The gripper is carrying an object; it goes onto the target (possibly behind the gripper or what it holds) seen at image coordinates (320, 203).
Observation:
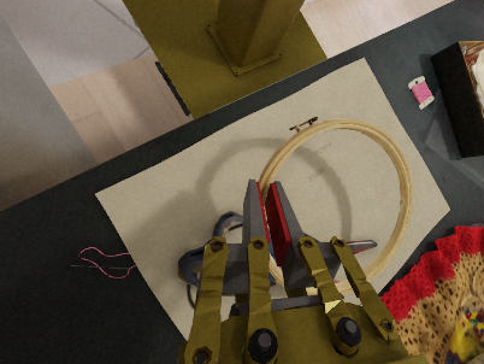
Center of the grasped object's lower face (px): [336, 203]
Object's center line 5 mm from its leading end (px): [339, 205]
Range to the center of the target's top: 28.7 cm

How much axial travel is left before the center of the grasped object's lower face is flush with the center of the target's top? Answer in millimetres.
Hard to tell from this far: probably 44 to 74 mm. A closer look would settle it.
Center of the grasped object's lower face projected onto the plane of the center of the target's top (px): [312, 200]
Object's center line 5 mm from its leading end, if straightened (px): [339, 203]

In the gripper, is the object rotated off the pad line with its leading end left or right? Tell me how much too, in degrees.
Unclear from this view: somewhere between 13° left and 18° right. A closer look or another angle would help.

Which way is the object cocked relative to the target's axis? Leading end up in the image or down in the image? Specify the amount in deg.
15° up

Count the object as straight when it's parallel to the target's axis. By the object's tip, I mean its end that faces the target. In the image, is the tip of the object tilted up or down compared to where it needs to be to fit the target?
up

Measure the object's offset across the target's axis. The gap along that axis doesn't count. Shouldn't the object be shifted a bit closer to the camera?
No

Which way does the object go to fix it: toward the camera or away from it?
Away from the camera, 10 mm.

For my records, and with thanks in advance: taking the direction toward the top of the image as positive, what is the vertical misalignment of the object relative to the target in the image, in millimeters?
+2 mm

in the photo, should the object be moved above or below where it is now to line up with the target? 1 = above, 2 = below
2
